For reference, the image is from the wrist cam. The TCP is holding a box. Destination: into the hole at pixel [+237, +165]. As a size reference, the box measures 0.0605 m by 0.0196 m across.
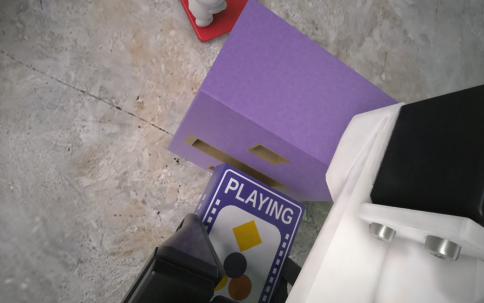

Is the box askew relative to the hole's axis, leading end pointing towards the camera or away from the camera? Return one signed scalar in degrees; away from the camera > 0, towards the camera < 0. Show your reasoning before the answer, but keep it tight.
If it were straight, the box would be seen about 78° from end-on
It's seen about 78° from end-on
Its tail end leans 78 - 78 = 0°
Final answer: 0
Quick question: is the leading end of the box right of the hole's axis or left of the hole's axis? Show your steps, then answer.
Leading end at (261, 185), hole at (237, 165)
Gap along the axis ≈ 6.1 mm
Pushed straight in, it lands at (264, 177)
Its miss has a component of 30.1 px right
Scale that way ≈ 1.54 px/mm
Offset = 30.1 / 1.54 = 19.5 mm
Final answer: right
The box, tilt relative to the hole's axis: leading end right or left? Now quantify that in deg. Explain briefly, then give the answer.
Leading end at (261, 185)
50 mm back along its center line: (228, 262)
If it were straight, that would be at (229, 262)
The difference has a component of 0.1 px left
At about 1.71 px/mm, that's 0.1 / 1.71 = 0.1 mm
Its tail end leans asin(0.1 / 50) = 0° that way
Final answer: 0 deg
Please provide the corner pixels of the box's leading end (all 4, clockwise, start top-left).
(216, 165), (225, 161), (307, 206), (290, 205)
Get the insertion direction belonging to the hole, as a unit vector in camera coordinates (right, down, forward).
[0.40, -0.87, 0.29]
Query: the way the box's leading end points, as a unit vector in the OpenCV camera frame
[0.40, -0.87, 0.30]
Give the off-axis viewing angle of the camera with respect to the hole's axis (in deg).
76 deg
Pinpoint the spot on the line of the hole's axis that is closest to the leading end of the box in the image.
(233, 173)
